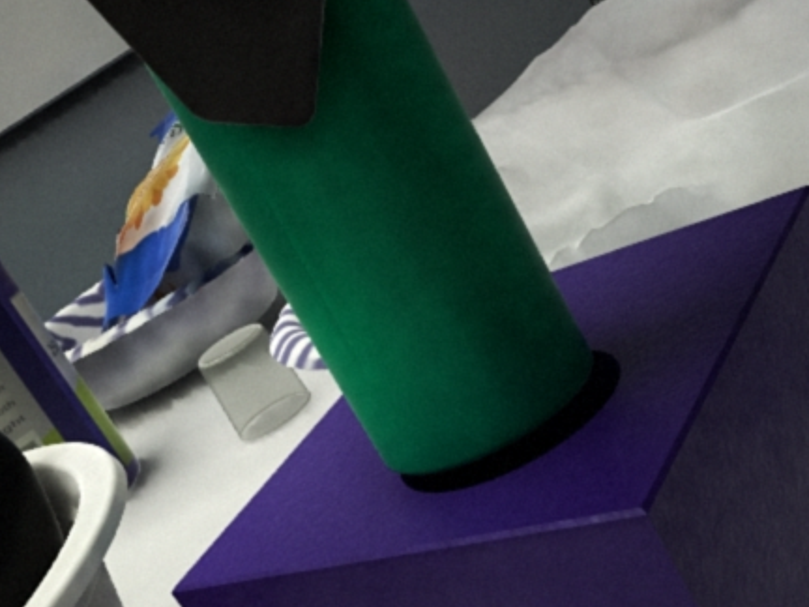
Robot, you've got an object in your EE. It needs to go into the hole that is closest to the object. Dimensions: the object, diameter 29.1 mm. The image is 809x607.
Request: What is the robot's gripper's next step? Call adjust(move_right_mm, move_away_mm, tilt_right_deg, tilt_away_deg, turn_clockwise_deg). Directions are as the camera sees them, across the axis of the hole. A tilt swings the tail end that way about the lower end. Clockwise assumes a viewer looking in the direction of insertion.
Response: adjust(1.5, -3.0, -1, -1, 0)
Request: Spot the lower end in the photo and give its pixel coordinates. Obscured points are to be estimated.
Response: (487, 409)
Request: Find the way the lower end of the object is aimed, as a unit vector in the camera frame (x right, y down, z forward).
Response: [0.50, 0.81, 0.29]
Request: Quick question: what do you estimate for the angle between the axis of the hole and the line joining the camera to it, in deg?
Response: 68.3
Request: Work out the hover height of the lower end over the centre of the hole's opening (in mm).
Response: 1.2
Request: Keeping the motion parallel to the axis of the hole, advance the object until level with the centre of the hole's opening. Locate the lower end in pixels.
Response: (491, 416)
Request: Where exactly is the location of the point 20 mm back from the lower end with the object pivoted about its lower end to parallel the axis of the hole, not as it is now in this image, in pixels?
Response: (409, 274)
